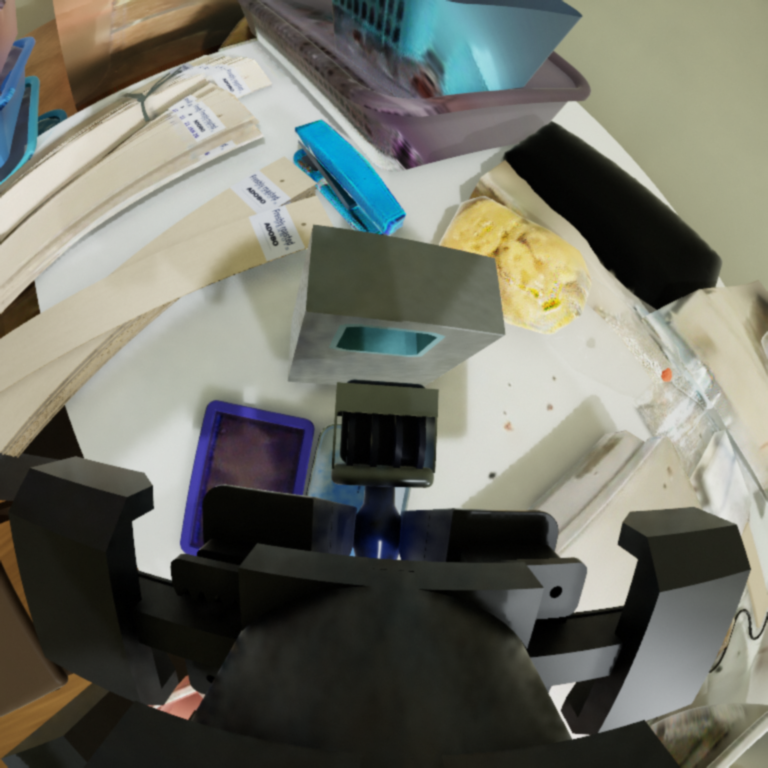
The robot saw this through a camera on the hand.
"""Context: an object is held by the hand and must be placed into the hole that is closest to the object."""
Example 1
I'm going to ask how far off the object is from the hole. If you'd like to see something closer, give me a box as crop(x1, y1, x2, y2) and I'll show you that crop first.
crop(180, 210, 610, 640)
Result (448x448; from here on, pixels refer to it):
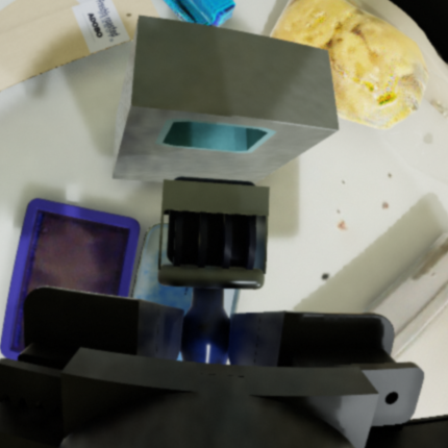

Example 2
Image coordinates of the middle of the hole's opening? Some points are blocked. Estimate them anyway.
(213, 137)

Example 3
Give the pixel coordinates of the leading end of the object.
(213, 180)

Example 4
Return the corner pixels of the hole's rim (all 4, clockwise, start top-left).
(174, 119), (270, 130), (245, 152), (161, 144)

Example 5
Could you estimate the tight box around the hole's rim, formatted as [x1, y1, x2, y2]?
[161, 119, 270, 152]

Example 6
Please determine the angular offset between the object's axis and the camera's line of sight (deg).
79.9

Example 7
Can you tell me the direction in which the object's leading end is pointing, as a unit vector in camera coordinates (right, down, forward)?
[0.05, -0.98, 0.17]

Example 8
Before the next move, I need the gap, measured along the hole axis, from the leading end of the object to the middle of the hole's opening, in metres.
0.0265

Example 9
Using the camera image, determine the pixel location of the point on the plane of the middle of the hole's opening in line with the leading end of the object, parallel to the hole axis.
(213, 119)

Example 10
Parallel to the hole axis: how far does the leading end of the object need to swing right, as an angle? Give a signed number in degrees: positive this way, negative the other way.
-3.4

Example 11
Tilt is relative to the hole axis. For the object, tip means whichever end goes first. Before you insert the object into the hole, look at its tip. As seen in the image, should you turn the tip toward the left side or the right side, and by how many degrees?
The left side, 3.4 degrees

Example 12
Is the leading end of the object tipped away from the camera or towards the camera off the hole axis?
Towards

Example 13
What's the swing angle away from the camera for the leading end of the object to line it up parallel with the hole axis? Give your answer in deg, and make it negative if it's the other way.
4.8

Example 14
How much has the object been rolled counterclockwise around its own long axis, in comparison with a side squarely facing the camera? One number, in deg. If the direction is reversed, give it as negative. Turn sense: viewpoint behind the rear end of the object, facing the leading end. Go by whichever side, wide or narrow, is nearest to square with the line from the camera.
-6.9

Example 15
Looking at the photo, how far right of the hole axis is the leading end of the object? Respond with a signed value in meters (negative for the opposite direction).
-0.0001

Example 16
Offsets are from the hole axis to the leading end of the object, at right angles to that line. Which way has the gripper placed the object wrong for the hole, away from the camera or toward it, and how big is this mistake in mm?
Toward the camera, 21.3 mm.

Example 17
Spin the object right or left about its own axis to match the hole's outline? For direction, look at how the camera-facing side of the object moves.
Right

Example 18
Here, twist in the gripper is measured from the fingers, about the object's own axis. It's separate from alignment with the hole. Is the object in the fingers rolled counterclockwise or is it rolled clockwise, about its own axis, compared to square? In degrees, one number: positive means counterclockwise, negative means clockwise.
-6.4

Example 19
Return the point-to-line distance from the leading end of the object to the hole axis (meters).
0.0213
